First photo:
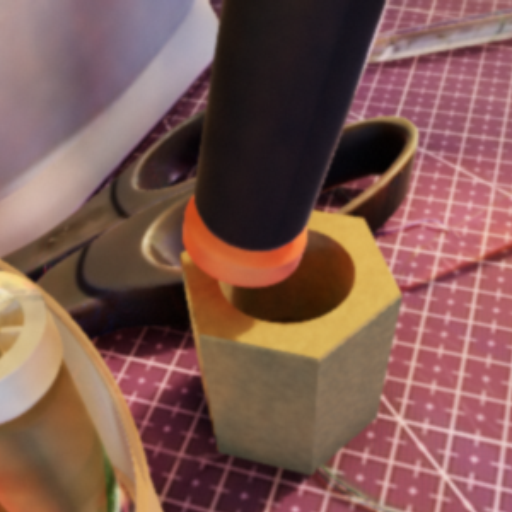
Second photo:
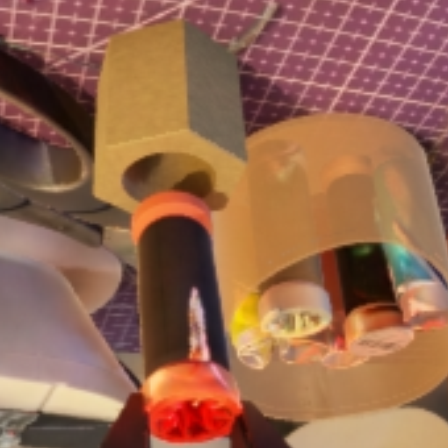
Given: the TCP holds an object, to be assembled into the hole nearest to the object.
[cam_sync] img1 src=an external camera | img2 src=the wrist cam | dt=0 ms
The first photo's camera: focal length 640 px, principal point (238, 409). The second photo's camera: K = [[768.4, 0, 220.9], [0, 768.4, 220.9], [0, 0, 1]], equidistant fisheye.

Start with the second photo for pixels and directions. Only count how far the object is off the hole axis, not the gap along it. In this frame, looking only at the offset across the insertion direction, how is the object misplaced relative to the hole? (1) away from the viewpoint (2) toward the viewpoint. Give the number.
1

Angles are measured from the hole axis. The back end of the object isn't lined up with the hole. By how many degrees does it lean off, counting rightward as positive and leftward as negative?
+2°

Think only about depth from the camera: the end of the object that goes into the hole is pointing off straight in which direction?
Away from the camera

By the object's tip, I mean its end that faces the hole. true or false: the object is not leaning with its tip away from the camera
false
